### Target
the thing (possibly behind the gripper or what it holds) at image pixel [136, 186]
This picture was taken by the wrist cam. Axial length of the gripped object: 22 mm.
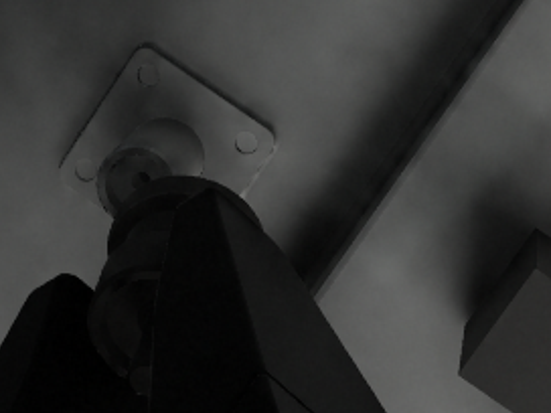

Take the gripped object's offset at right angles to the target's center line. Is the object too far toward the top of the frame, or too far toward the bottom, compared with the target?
Too far toward the bottom
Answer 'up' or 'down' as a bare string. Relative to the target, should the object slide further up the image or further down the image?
up
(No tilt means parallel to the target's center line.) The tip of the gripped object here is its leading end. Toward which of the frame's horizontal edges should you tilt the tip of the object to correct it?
Toward the bottom edge
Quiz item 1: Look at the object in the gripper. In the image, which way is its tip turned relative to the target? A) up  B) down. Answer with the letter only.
A
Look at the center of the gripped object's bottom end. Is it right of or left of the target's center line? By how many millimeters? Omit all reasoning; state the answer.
6.2 mm right
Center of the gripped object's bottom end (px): [189, 239]
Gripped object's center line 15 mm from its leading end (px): [162, 332]
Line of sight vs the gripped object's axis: 34.0°
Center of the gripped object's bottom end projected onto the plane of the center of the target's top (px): [199, 226]
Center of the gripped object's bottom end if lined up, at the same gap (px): [125, 198]
